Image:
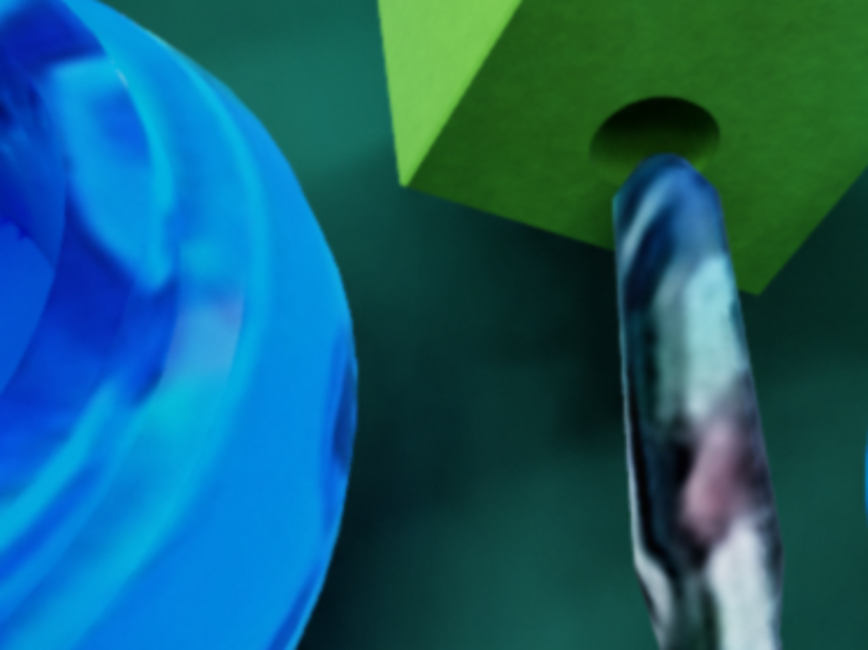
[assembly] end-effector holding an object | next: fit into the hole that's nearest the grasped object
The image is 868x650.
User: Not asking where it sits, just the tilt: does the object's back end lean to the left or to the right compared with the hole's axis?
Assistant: Left

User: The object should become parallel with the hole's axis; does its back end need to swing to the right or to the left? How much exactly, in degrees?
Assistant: Right, 9°

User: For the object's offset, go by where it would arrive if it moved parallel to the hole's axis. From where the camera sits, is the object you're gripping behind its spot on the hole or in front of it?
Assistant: Behind

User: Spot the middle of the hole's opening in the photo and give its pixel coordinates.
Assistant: (655, 145)

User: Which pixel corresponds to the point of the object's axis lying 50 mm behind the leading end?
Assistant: (709, 555)

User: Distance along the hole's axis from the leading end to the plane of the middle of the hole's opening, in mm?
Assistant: 1.9 mm

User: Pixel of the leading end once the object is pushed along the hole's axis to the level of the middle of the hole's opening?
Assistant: (659, 157)

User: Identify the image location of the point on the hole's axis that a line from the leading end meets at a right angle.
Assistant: (659, 156)

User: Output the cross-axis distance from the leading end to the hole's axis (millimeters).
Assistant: 1.9 mm
